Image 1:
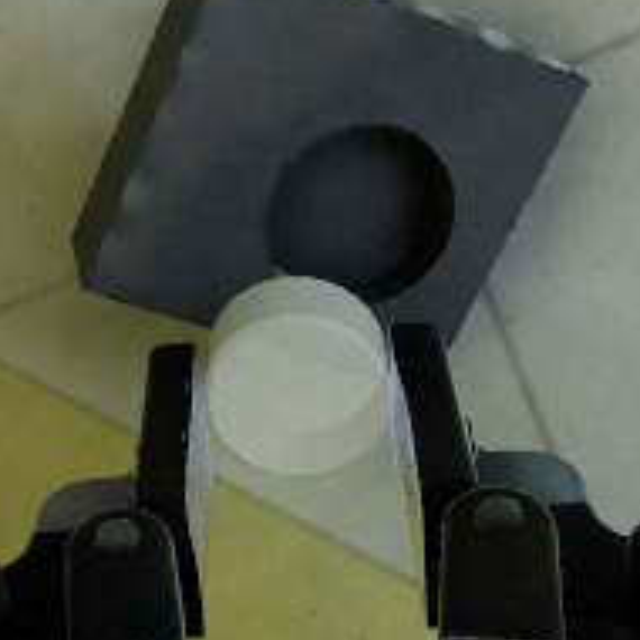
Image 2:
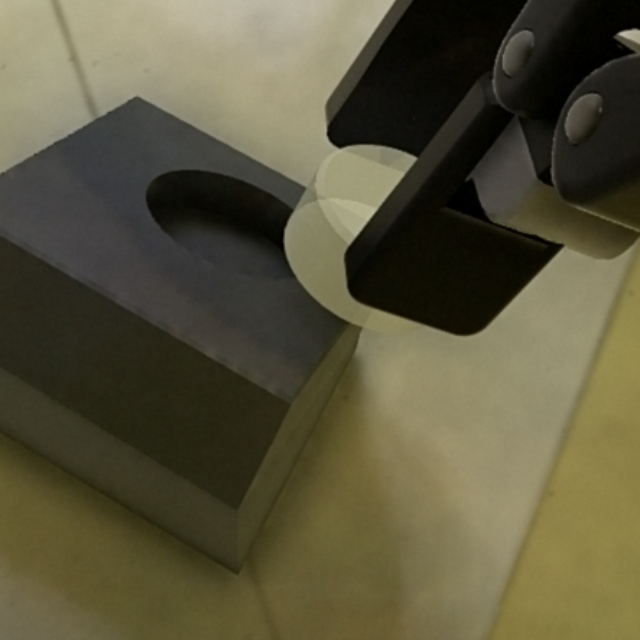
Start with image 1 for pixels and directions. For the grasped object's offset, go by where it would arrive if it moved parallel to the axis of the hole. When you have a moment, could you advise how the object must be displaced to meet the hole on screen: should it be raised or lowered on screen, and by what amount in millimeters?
Raised, 19.5 mm
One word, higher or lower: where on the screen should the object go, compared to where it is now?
higher
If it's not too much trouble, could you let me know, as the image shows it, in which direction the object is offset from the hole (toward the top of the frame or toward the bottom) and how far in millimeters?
Toward the bottom of the frame, 19.5 mm
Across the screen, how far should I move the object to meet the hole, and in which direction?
10.6 mm to the right
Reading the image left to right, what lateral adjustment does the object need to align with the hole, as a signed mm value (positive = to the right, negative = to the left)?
+10.6 mm
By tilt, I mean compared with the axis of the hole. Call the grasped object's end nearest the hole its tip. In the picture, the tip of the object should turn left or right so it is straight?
left
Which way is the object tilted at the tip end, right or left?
Right
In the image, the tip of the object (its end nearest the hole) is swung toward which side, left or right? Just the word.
right
